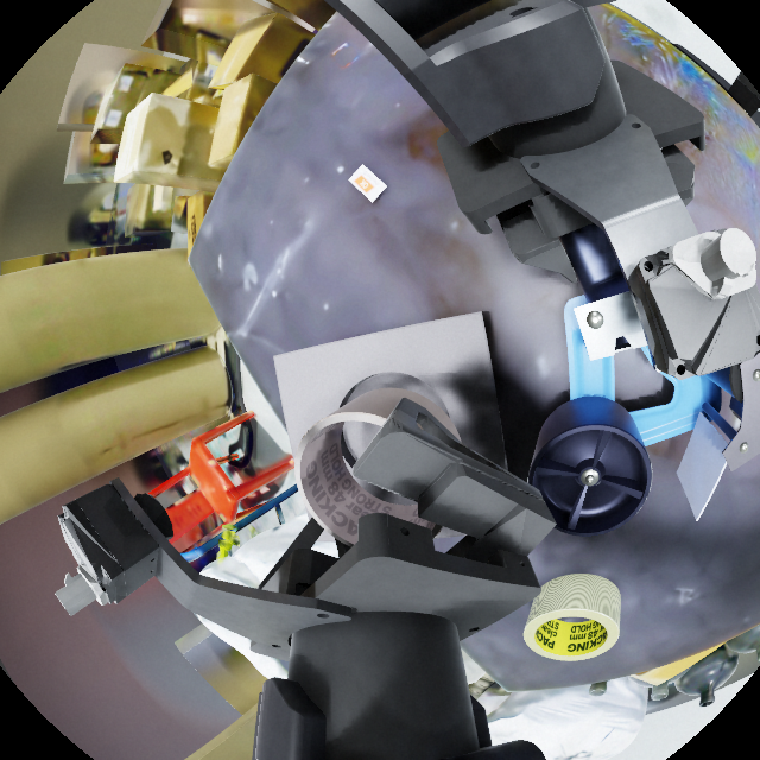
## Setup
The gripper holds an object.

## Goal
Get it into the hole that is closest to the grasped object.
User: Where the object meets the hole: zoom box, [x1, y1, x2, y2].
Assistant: [270, 280, 550, 560]
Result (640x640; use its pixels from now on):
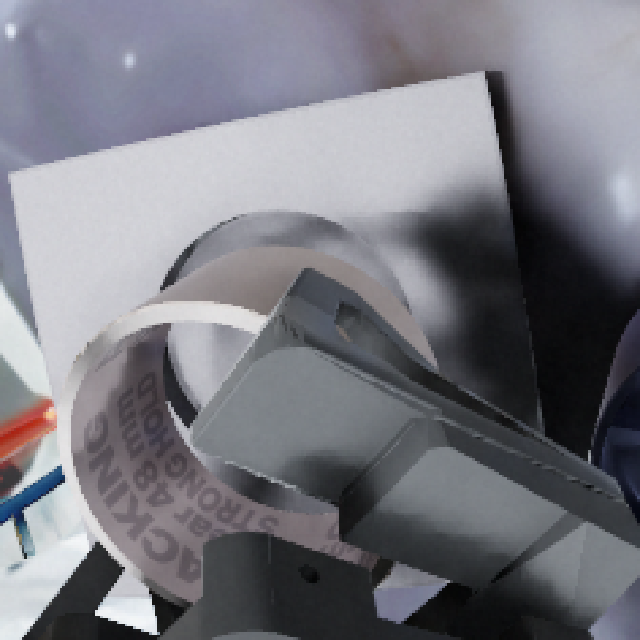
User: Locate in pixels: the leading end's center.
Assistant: (288, 396)
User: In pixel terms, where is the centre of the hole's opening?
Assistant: (278, 346)
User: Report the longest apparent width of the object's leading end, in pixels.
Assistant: 307 px
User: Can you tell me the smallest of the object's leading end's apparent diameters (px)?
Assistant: 264 px
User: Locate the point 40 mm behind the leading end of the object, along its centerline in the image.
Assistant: (231, 467)
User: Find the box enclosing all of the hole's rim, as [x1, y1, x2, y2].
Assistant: [151, 210, 415, 473]
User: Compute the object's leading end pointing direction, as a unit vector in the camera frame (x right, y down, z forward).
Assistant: [0.36, -0.21, 0.91]
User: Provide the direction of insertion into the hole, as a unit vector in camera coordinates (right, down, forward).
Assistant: [0.24, -0.07, 0.97]
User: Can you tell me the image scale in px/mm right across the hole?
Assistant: 3.1
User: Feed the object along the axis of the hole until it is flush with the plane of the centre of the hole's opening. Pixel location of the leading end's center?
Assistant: (307, 368)
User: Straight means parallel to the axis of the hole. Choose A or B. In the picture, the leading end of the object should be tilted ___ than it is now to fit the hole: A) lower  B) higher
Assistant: A
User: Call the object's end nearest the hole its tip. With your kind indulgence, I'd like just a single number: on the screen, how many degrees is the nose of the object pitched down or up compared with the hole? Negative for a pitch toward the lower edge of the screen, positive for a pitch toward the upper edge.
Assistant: +9°
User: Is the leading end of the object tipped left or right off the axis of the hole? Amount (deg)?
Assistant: Right, 7°
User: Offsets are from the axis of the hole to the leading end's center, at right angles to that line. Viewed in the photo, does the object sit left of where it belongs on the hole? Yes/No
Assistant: No
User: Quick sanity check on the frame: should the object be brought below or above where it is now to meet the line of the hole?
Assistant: Above
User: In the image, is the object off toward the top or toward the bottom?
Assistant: Bottom
